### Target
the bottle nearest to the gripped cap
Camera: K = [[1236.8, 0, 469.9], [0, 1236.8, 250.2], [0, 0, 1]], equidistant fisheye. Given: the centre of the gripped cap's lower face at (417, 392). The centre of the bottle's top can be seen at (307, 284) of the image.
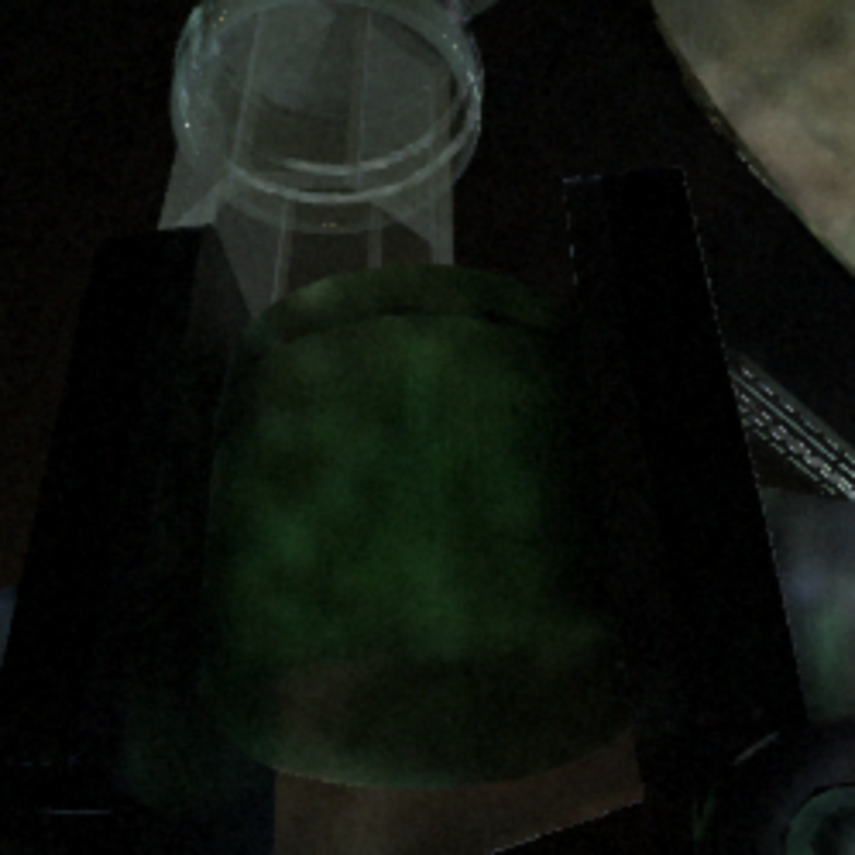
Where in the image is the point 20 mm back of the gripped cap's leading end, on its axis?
(423, 679)

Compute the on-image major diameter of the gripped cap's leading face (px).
387 px

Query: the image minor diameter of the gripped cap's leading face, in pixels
232 px

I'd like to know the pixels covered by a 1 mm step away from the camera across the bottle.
10.7

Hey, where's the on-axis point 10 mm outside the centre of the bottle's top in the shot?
(297, 401)

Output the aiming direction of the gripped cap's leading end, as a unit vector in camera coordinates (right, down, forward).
[-0.04, -0.73, 0.68]

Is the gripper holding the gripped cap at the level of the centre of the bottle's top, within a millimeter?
no

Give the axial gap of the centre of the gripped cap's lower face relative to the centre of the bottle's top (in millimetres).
6.2 mm

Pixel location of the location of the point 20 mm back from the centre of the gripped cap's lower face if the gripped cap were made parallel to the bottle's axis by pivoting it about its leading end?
(417, 670)

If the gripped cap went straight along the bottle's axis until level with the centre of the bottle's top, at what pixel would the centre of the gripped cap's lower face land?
(417, 322)

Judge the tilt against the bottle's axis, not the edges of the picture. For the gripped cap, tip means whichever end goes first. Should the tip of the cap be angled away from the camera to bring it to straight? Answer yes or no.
yes

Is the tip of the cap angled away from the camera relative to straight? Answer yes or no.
no

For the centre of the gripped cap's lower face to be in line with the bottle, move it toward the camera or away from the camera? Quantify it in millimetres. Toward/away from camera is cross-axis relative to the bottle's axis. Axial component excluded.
toward, 3.2 mm

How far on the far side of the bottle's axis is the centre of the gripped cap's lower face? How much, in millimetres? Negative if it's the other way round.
3.2

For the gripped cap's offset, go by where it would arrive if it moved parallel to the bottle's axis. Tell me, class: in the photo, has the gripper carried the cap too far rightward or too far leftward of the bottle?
It has carried it too far rightward.

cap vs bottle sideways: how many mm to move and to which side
7.5 mm, left
